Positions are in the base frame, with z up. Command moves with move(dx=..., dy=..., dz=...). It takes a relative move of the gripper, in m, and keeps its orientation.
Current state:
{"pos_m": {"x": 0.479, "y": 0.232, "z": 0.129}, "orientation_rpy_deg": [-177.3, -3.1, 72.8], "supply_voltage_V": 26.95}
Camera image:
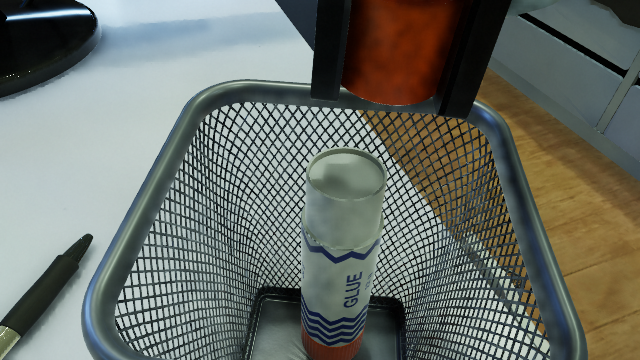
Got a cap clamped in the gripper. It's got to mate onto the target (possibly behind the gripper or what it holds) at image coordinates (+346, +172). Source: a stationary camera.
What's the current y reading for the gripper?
0.232
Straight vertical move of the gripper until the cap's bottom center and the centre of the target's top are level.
move(dx=0.000, dy=0.000, dz=-0.029)
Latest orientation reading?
[-177.3, -3.1, 72.8]
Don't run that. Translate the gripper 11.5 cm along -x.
move(dx=-0.115, dy=0.000, dz=0.000)
